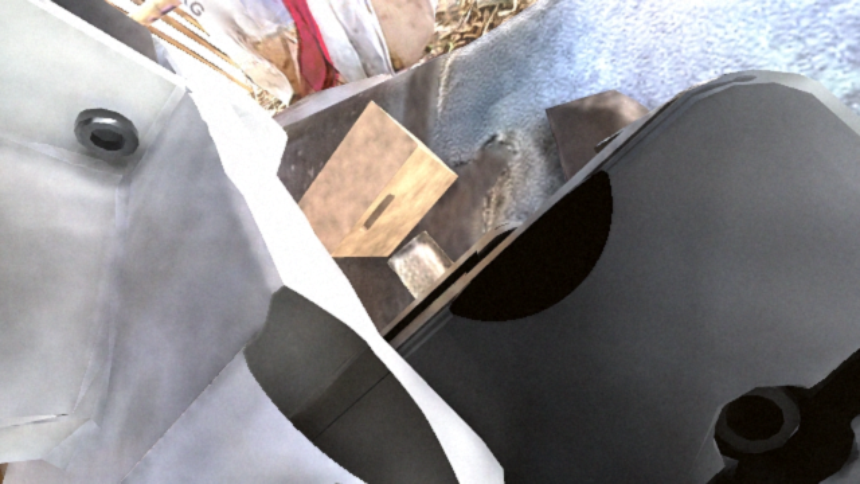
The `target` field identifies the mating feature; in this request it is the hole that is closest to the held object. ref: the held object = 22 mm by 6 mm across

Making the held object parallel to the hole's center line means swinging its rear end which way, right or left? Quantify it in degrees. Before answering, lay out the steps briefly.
Leading end at (406, 247)
10 mm back along its center line: (420, 263)
If it were straight, that would be at (420, 263)
The difference has a component of 0.5 px left
At about 2.28 px/mm, that's 0.5 / 2.28 = 0.2 mm
Its rear end leans asin(0.2 / 10) = 1° that way, so its leading end points right
So: 1° right
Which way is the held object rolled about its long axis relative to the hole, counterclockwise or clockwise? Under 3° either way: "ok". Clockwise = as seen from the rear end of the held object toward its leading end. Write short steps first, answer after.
Across its leading end, its midline runs from (387, 263) to (425, 231)
Matched to the hole, that would run from (391, 263) to (422, 229)
So it's rolled about 20° clockwise
So: Clockwise
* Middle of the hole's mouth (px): (376, 213)
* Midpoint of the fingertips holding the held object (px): (482, 333)
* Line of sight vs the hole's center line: 61°
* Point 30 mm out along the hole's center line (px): (417, 259)
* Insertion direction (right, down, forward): [-0.64, -0.70, 0.31]
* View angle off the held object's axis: 69°
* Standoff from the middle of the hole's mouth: 21.5 mm
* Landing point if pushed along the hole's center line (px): (378, 215)
